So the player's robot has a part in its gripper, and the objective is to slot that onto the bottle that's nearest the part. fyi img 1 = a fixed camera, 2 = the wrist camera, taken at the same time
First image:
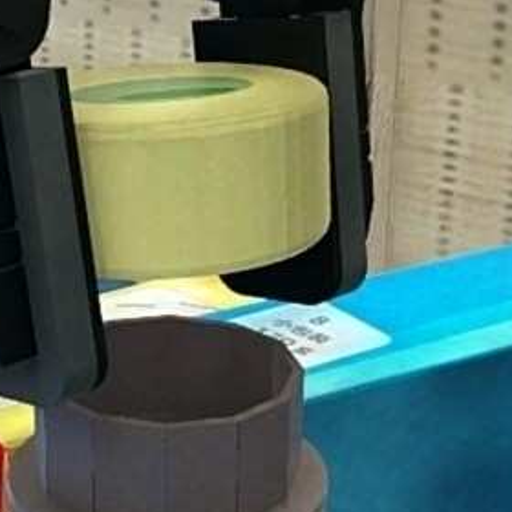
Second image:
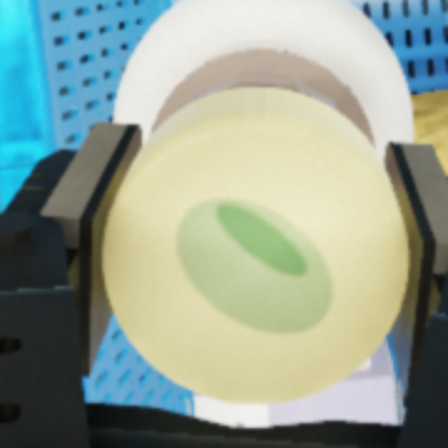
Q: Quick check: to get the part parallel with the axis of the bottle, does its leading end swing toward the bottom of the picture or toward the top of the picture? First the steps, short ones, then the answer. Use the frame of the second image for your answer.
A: Leading end at (258, 217)
10 mm back along its center line: (256, 243)
If it were straight, that would be at (257, 237)
The difference has a component of 6.2 px toward the bottom of the picture
At about 7.13 px/mm, that's 6.2 / 7.13 = 0.9 mm
Its rear end leans asin(0.9 / 10) = 5° that way, so its leading end points toward the top of the picture
=> Down

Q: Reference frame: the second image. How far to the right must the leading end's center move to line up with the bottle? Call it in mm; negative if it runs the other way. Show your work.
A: Leading end at (258, 217), bottle at (260, 184)
Gap along the axis ≈ 17.8 mm
Pushed straight on, it lands at (259, 187)
Its miss has a component of 1.2 px to the left
Scale that way ≈ 6.03 px/mm
Offset = 1.2 / 6.03 = 0.2 mm
=> 0.2
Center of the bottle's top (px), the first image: (167, 367)
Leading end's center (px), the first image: (166, 233)
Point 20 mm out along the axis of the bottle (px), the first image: (169, 218)
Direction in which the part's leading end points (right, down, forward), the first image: [0.06, 0.95, 0.31]
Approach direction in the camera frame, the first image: [0.00, 0.93, 0.37]
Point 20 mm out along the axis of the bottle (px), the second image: (259, 217)
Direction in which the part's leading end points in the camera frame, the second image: [0.02, -0.17, 0.99]
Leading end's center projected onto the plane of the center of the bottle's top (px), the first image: (165, 365)
